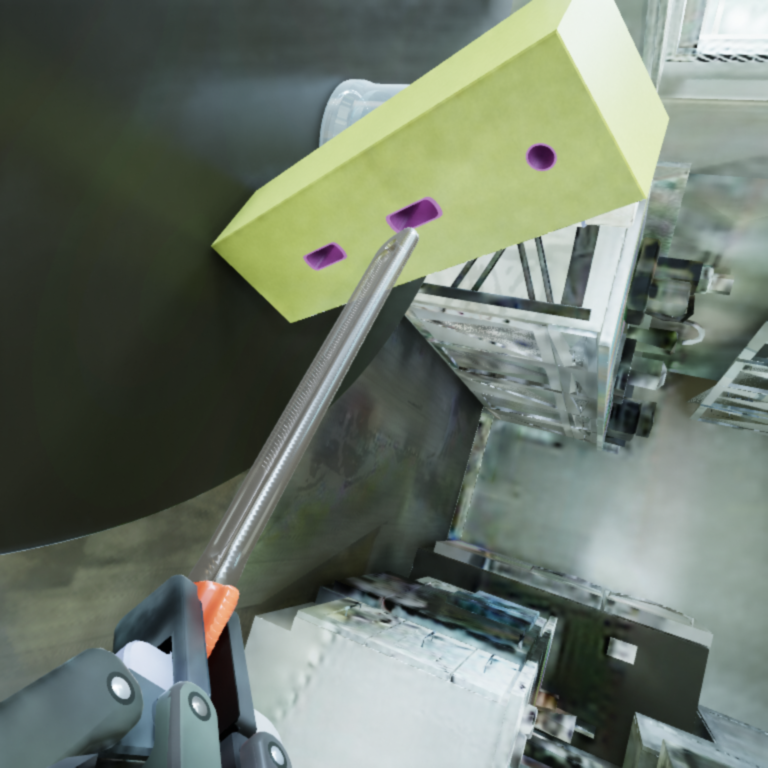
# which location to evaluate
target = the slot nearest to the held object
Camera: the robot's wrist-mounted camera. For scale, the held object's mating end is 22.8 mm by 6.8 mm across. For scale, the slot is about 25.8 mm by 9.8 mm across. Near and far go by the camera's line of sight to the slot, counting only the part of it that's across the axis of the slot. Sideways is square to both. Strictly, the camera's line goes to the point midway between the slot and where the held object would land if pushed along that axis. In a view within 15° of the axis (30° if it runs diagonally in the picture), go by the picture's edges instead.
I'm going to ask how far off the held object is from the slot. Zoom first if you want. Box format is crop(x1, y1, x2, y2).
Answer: crop(240, 130, 490, 380)
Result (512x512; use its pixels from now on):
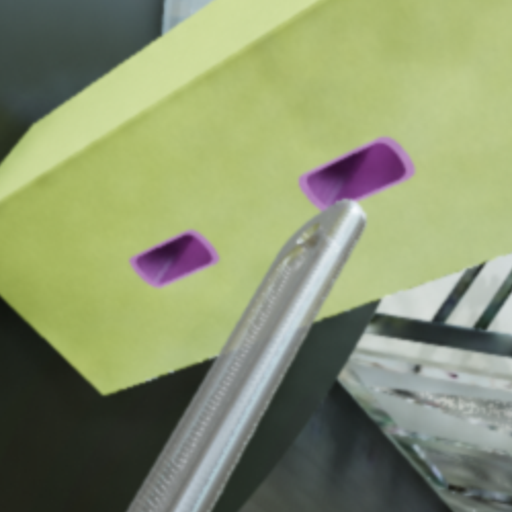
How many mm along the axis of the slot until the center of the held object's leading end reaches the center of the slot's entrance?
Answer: 9.3 mm
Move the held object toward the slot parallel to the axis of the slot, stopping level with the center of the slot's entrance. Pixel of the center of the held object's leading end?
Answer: (350, 190)
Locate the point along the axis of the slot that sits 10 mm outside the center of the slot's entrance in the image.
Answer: (337, 205)
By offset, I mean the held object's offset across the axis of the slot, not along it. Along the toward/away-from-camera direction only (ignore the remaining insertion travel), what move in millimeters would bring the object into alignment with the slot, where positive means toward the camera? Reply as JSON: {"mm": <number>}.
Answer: {"mm": 4.4}
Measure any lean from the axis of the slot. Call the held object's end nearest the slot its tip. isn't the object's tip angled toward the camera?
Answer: no
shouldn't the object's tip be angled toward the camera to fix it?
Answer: yes
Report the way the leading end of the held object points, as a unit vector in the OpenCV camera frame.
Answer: [0.33, -0.69, 0.64]
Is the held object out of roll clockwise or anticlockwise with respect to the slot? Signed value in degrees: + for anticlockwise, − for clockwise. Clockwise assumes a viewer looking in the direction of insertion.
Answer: 4
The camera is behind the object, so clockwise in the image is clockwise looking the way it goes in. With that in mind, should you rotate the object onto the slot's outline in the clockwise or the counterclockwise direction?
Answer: Rotate it in the clockwise direction.
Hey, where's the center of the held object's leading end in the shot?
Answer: (334, 217)
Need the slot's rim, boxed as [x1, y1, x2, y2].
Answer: [301, 138, 412, 211]
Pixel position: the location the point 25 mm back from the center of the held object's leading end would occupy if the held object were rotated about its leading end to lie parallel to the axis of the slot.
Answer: (288, 295)
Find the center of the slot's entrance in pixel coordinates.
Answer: (355, 176)
